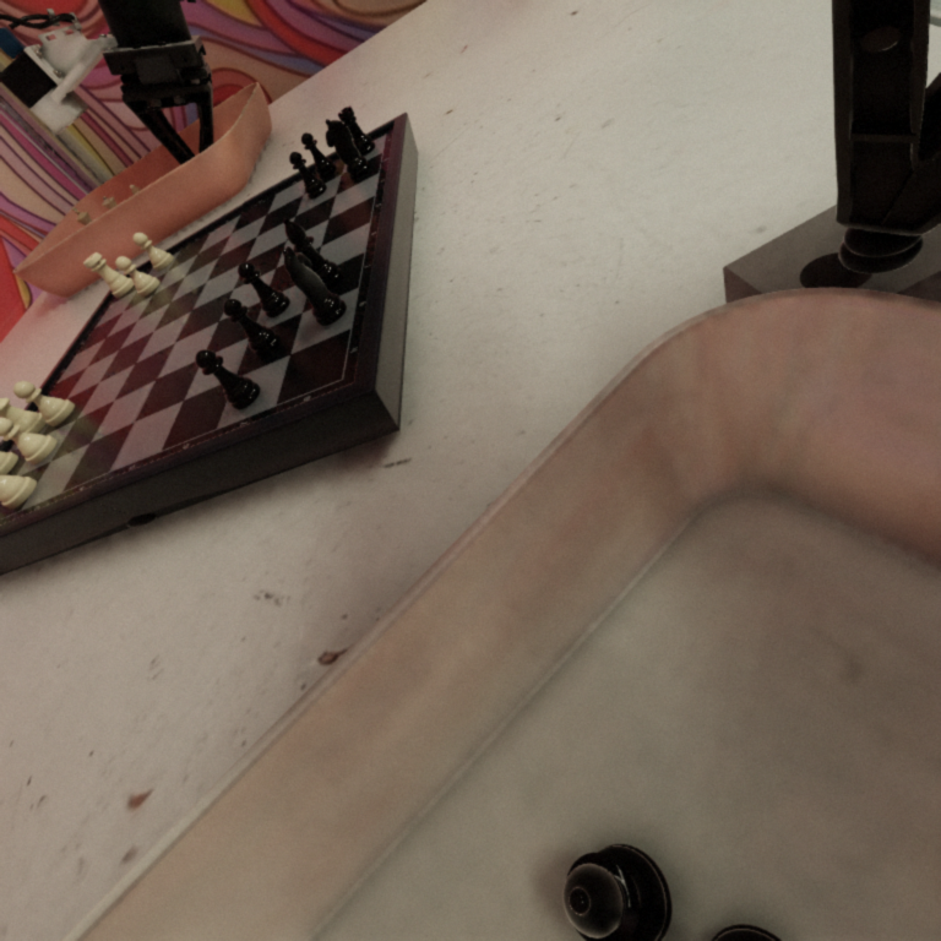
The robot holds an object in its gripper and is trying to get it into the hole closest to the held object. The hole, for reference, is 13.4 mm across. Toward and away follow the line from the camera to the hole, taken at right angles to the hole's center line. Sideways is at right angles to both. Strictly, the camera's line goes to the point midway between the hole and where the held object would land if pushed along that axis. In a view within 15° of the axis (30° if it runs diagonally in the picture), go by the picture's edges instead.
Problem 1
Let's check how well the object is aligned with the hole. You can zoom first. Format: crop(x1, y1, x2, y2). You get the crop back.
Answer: crop(731, 160, 941, 370)
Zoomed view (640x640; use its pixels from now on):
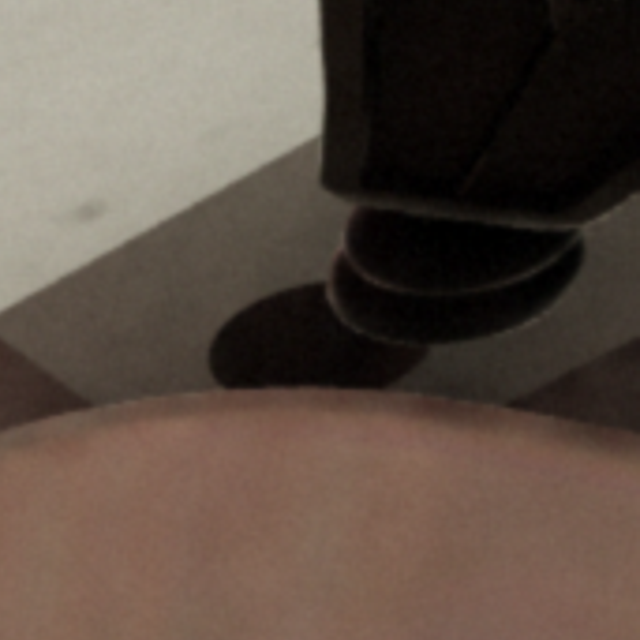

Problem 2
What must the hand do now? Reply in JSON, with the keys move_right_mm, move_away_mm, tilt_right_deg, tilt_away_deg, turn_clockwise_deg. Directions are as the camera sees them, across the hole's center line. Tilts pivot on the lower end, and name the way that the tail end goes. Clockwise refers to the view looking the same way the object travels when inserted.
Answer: {"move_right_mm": -6.7, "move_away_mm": 6.4, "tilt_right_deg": -2, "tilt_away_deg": -1, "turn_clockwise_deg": 0}

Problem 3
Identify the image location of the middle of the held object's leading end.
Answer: (448, 284)

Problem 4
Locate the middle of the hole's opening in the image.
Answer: (319, 342)

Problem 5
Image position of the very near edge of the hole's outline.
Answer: (309, 406)

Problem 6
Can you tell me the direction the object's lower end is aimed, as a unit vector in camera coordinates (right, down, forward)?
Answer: [0.38, 0.57, 0.73]

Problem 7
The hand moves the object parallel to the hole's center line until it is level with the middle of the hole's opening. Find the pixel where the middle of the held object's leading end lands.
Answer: (430, 394)
